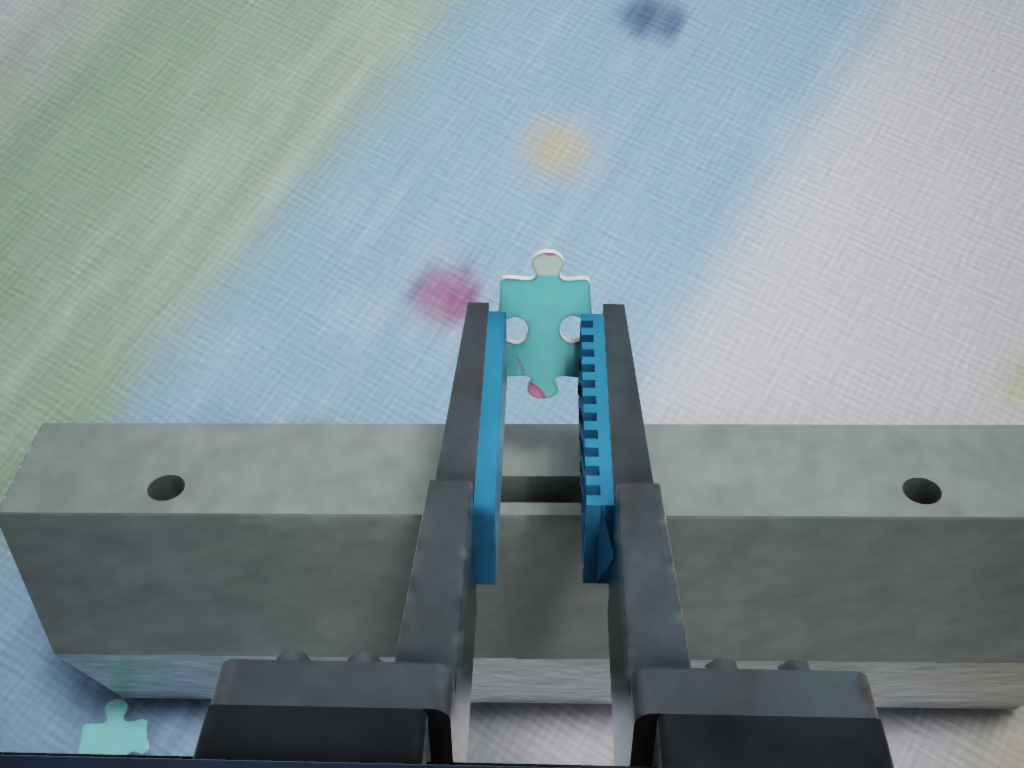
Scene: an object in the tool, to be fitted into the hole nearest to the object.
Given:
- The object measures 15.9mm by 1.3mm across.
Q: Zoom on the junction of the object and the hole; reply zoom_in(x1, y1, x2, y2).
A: zoom_in(370, 170, 790, 590)
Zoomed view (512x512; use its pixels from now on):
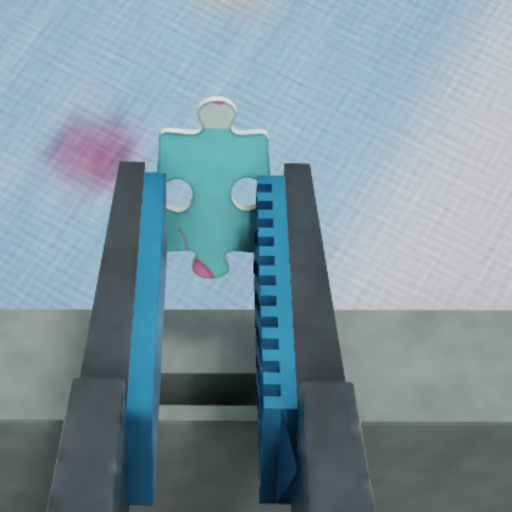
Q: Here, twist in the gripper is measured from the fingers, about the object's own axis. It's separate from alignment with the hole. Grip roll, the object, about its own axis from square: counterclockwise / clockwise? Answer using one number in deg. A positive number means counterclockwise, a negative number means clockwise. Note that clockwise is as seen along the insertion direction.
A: 0
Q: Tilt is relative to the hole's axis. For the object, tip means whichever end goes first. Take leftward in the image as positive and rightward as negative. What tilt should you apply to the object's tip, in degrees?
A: -2°
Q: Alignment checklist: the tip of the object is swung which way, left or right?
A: left
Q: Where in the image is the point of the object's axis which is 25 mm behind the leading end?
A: (214, 126)
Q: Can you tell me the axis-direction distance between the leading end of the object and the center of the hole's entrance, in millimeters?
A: 18 mm
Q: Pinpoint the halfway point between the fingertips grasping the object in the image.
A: (213, 215)
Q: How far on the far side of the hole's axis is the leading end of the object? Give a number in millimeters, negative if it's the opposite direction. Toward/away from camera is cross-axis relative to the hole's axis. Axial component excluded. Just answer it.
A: 5
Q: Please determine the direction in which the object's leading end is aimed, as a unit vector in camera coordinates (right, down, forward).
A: [0.00, 0.83, 0.56]
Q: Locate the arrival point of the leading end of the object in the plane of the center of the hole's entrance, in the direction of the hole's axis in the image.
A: (211, 366)
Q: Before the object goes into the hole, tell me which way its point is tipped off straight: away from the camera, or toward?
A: Toward
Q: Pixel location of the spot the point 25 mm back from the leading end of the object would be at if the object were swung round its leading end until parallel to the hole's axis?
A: (209, 134)
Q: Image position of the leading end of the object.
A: (210, 276)
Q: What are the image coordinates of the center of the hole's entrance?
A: (206, 389)
